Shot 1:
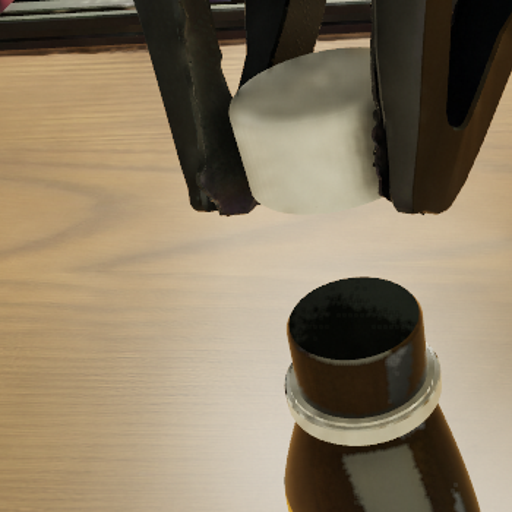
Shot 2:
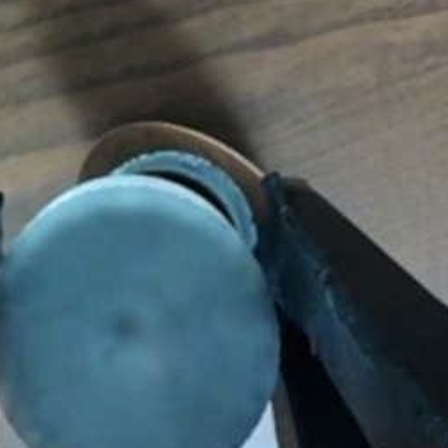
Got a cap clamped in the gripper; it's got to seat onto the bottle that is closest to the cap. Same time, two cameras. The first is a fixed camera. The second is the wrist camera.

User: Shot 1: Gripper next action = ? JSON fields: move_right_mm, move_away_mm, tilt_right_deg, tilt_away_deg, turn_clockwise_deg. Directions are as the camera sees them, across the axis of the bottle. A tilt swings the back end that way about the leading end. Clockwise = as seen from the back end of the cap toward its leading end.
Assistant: {"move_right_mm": -1.3, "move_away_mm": -1.8, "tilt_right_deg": 6, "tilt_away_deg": -4, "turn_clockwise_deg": 0}
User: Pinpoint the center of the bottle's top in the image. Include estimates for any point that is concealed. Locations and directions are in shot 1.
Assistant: [353, 316]
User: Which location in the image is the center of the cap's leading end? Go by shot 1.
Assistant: [339, 167]
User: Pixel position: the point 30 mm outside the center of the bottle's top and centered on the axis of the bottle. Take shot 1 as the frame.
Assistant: [333, 176]
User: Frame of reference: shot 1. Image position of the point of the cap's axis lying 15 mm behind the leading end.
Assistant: [318, 85]
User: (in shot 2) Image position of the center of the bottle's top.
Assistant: [159, 250]
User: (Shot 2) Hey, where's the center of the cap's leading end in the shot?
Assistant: [131, 305]
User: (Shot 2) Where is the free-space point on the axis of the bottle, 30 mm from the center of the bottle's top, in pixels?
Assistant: [132, 285]
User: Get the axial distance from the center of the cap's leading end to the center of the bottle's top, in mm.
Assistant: 30.4 mm
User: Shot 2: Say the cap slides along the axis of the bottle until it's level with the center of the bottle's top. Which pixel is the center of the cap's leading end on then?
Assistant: [158, 265]
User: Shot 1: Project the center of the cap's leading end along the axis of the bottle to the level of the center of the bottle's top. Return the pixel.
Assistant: [359, 309]
